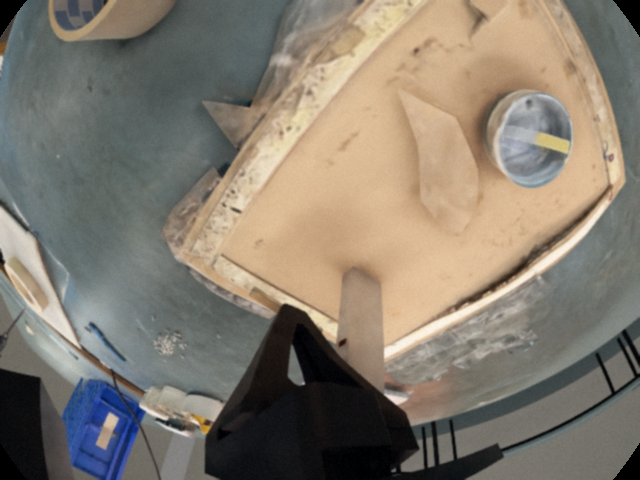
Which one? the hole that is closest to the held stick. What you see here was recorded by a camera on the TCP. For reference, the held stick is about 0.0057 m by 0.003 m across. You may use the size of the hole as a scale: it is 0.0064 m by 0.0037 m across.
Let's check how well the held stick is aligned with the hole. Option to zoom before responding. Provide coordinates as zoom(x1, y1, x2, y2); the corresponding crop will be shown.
zoom(280, 280, 380, 380)
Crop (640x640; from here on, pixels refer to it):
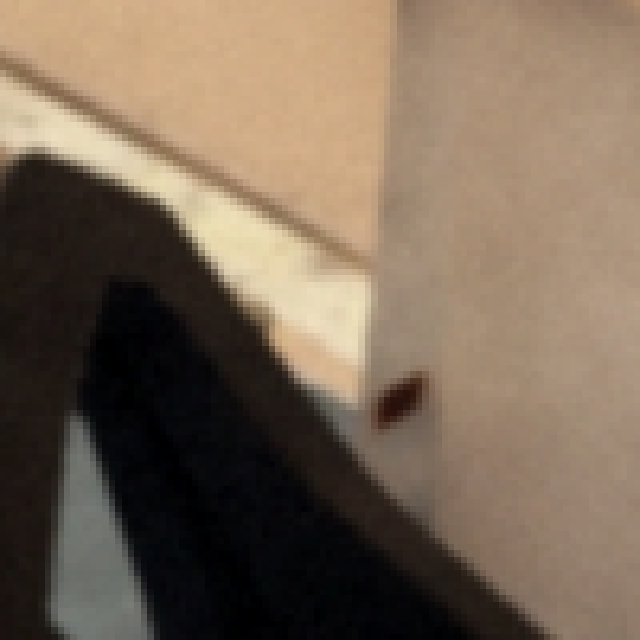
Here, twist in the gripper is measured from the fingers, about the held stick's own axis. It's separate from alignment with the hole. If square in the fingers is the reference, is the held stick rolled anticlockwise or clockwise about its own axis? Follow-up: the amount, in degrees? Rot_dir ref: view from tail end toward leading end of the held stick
Can't tell exactly from this view: probably between 11 degrees clockwise and 35 degrees anticlockwise. I'd look again from closer, or from another side.
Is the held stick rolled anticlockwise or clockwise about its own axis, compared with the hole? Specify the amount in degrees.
Hard to tell from this view: probably between 1 degree anticlockwise and 47 degrees anticlockwise. I'd look again from closer, or from another side.
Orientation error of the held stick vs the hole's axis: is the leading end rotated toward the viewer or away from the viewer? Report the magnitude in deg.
Can't tell exactly from this view: probably between 17 degrees toward and 11 degrees away. I'd look again from closer, or from another side.
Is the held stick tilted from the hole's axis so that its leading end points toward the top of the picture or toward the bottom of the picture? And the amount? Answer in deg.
Hard to tell from this view: probably between 13 degrees up and 15 degrees down. A closer look or another angle would help.
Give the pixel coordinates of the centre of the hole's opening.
[399, 401]
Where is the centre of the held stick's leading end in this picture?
[256, 339]
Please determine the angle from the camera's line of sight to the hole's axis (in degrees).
59
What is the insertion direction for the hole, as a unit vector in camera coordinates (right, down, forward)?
[0.82, 0.51, 0.27]
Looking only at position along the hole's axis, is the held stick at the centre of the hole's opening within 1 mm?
No
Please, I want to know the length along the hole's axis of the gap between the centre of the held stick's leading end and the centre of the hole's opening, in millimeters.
15.9
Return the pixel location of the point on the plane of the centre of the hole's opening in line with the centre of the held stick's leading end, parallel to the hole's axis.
[401, 405]
